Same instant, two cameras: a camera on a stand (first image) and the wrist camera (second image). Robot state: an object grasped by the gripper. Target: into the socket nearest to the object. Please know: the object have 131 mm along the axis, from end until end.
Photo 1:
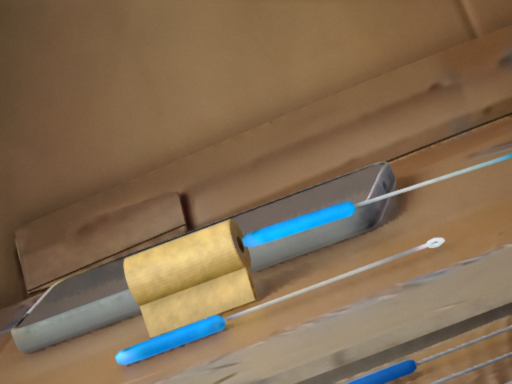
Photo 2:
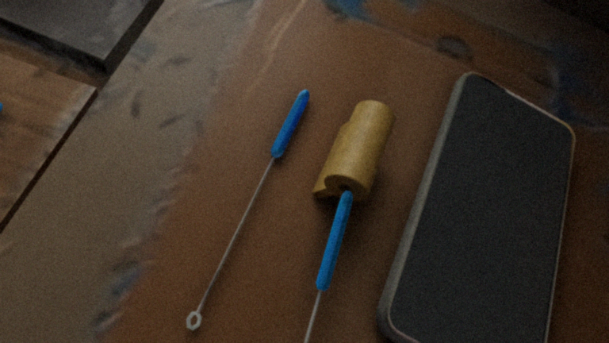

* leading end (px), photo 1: [242, 242]
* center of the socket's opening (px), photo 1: [240, 244]
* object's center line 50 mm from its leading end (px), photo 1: [366, 202]
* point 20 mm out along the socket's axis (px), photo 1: [288, 226]
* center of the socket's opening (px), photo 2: [345, 188]
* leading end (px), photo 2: [348, 191]
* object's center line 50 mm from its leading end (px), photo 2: [317, 301]
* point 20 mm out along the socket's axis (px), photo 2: [330, 226]
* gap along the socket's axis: 0.7 mm
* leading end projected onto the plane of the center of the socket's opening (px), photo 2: [349, 190]
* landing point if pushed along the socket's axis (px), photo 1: [241, 243]
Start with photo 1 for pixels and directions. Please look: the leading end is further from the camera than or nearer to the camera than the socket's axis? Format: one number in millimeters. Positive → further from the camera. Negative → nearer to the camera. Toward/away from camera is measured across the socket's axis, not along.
1.9
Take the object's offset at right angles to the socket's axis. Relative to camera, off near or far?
Far
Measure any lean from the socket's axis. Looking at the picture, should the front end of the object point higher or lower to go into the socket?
lower
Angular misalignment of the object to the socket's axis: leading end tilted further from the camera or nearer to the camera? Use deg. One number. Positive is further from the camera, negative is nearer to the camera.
-7
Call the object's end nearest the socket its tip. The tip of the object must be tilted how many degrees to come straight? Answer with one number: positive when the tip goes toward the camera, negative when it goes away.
-7°
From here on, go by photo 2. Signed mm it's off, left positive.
-1.9 mm
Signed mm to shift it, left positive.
1.9 mm
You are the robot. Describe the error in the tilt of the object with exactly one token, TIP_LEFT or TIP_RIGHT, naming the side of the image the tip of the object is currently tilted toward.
TIP_LEFT
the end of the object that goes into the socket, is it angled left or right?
left
